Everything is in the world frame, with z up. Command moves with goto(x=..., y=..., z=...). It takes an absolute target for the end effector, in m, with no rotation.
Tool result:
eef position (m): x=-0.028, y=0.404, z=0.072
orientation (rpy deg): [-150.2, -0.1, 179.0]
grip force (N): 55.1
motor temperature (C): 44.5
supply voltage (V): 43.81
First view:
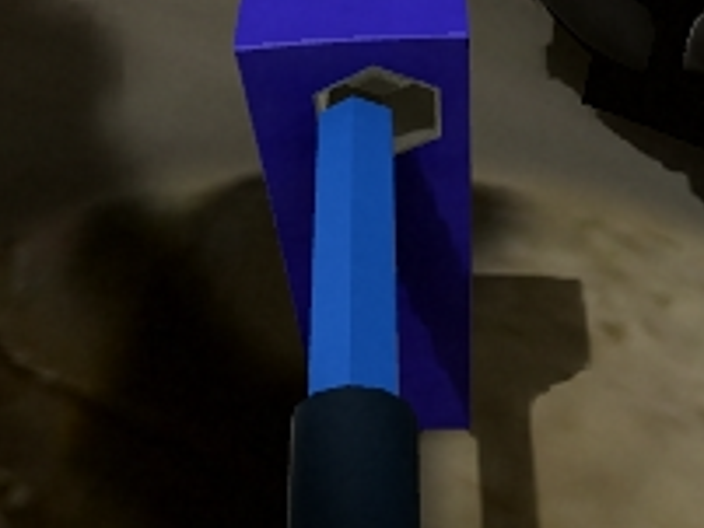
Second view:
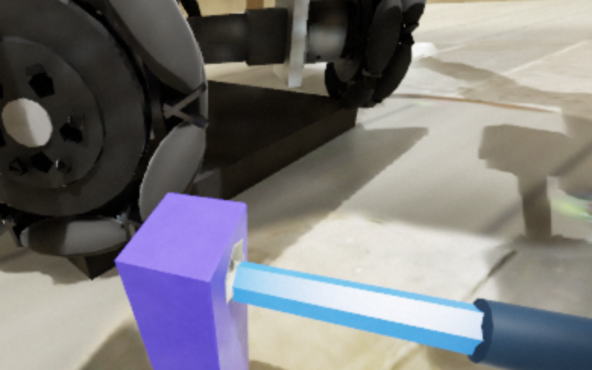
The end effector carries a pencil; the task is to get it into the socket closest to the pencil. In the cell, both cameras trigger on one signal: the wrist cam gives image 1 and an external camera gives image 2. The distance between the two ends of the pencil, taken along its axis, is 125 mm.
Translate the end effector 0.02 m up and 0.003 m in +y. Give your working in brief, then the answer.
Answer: Now at x=-0.028, y=0.404, z=0.072
Move by x=0.000, y=0.003, z=0.020
x: -0.028 + 0.000 = -0.028
y: 0.404 + 0.003 = 0.407
z: 0.072 + 0.020 = 0.092
Answer: goto(x=-0.028, y=0.407, z=0.092)
